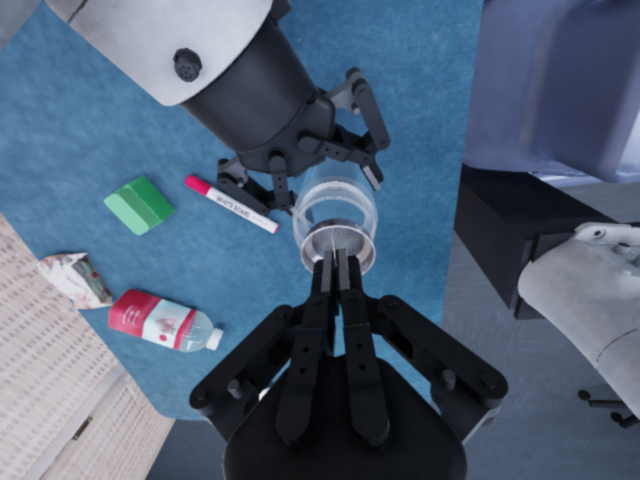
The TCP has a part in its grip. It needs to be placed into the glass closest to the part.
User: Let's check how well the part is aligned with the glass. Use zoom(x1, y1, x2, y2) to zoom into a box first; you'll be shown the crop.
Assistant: zoom(250, 140, 410, 300)
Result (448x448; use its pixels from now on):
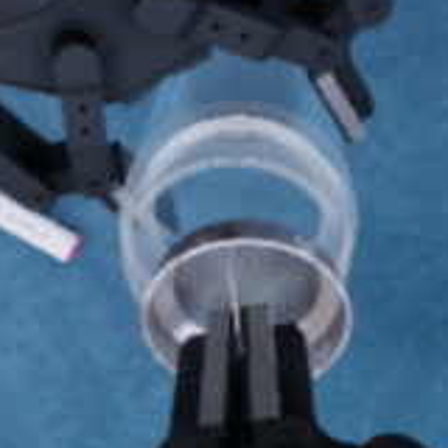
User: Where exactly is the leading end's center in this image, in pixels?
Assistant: x=245, y=286
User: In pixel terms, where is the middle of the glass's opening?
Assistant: x=234, y=262
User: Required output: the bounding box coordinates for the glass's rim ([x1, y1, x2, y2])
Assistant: [132, 168, 337, 344]
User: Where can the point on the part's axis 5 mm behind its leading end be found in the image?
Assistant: x=245, y=299
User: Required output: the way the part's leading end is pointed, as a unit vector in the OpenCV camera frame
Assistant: [0.06, -0.63, 0.78]
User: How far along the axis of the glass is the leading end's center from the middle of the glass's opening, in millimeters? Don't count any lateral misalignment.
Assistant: 12.4 mm
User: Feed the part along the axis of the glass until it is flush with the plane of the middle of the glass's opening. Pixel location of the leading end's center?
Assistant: x=246, y=262
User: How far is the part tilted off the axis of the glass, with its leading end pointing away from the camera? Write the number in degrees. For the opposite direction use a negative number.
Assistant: -8
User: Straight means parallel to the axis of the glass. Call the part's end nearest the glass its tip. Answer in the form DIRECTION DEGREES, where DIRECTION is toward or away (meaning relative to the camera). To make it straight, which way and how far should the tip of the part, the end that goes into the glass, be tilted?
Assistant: away 8
